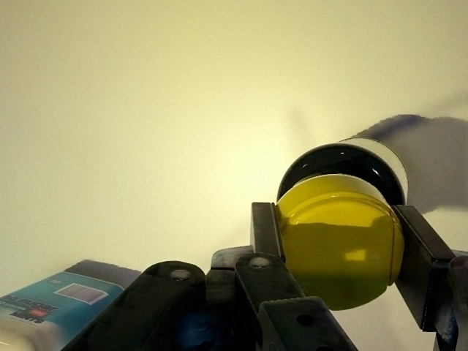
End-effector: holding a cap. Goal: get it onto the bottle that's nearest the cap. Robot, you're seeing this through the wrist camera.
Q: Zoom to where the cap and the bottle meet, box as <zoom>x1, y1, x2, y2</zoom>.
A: <zoom>220, 80, 450, 310</zoom>
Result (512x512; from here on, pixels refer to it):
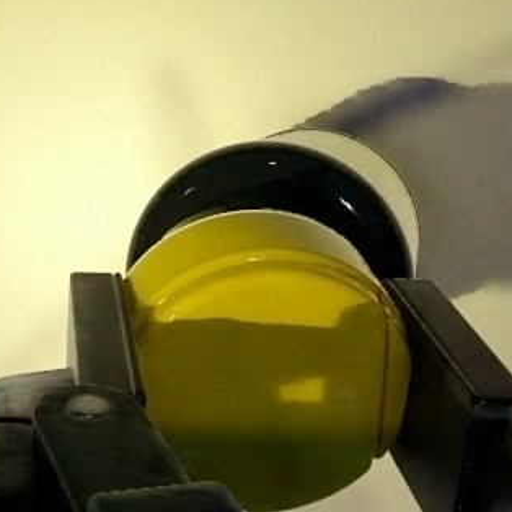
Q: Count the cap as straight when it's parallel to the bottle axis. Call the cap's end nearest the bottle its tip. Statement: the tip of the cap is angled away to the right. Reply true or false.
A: false
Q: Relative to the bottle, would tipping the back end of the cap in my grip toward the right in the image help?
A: No
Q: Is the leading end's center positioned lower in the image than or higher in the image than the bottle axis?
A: lower
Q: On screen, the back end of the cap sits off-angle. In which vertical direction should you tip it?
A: Up
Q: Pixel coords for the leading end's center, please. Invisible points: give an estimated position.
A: x=243, y=332
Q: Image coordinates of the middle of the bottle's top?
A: x=238, y=311
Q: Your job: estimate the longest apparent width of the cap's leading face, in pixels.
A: 280 px
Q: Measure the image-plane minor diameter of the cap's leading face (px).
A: 230 px
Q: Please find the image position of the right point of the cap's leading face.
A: x=382, y=317
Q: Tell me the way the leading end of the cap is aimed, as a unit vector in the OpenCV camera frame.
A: [-0.02, -0.45, 0.89]
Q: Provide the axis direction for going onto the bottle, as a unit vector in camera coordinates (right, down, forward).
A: [0.32, -0.10, 0.94]
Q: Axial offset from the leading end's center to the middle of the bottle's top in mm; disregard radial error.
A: Unclear when looking along the axis: about 0 to 17 mm. A side view would settle it.
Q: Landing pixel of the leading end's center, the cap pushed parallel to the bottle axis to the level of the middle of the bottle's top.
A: x=253, y=320
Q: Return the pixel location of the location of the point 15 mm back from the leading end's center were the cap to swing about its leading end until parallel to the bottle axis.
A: x=226, y=354
